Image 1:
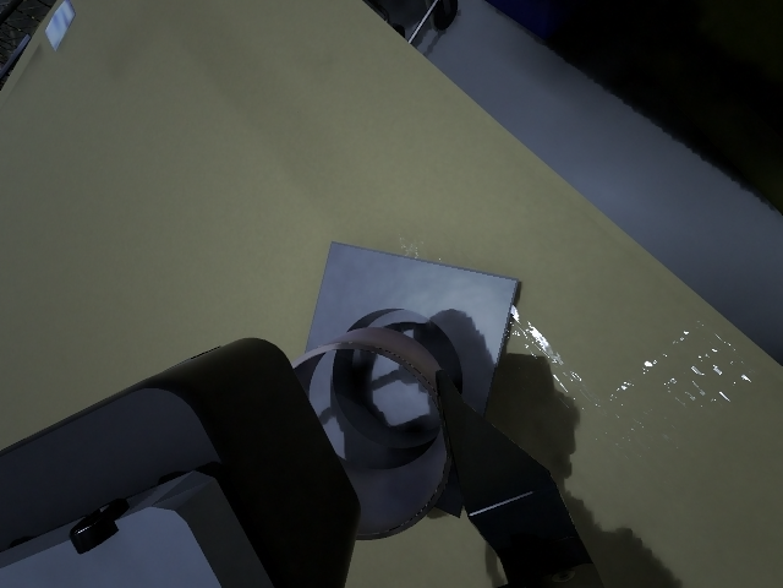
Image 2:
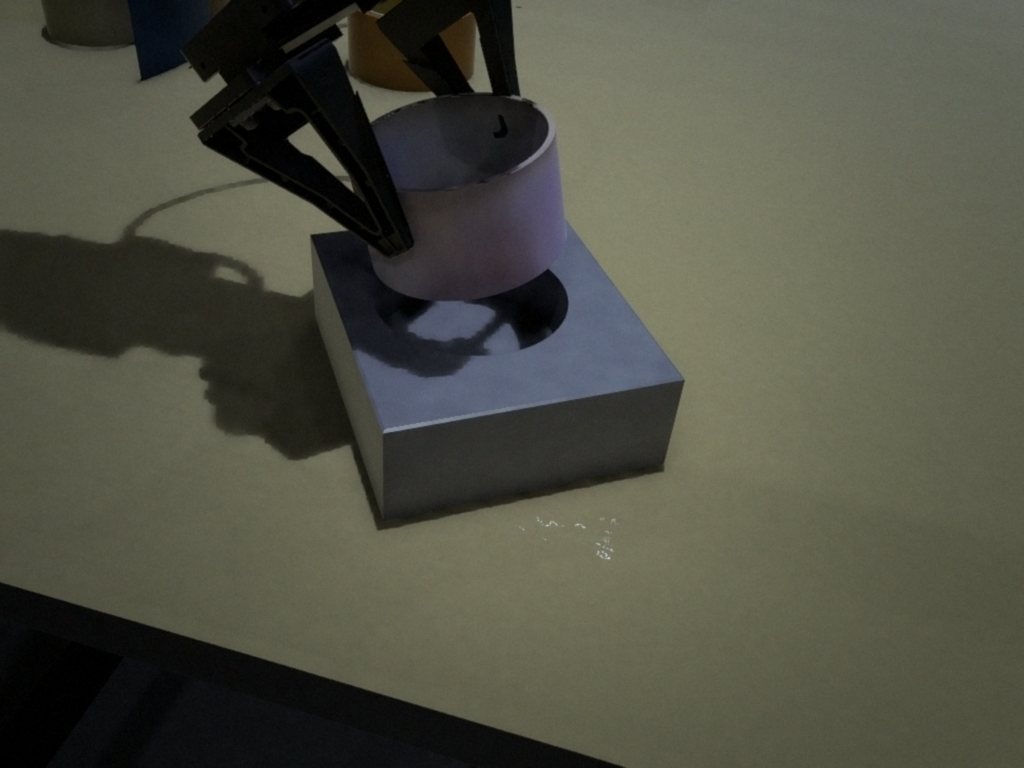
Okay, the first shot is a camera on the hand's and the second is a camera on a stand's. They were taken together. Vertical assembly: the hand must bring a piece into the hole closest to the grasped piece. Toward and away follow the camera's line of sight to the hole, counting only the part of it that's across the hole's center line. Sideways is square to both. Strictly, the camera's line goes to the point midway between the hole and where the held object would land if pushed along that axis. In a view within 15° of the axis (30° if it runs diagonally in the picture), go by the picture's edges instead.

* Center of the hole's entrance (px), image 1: x=393, y=376
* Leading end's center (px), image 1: x=375, y=401
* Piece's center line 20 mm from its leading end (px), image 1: x=366, y=415
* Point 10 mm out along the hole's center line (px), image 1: x=387, y=379
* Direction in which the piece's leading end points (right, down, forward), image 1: [0.15, -0.03, 0.99]
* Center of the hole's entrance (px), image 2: x=471, y=294
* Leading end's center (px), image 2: x=469, y=243
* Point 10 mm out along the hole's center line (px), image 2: x=472, y=275
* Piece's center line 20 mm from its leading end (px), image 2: x=461, y=201
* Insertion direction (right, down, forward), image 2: [-0.08, 0.77, 0.64]
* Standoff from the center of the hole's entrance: 18 mm
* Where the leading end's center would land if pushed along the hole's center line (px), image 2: x=466, y=279
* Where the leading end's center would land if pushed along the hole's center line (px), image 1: x=386, y=393
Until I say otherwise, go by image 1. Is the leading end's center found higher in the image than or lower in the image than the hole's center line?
Lower
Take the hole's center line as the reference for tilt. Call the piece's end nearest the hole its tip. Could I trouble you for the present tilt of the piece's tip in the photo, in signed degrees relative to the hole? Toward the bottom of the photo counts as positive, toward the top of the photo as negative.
-10°
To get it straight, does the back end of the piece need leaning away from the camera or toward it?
Away from the camera
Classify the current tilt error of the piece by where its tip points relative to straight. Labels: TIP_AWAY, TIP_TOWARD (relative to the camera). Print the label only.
TIP_AWAY
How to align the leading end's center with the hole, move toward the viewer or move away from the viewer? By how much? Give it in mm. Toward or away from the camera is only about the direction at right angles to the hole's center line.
Toward, 9 mm
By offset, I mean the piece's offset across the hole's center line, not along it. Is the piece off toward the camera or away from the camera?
away from the camera
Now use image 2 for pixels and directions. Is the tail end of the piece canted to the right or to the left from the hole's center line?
Left
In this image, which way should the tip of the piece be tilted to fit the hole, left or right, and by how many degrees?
Left, 12 degrees
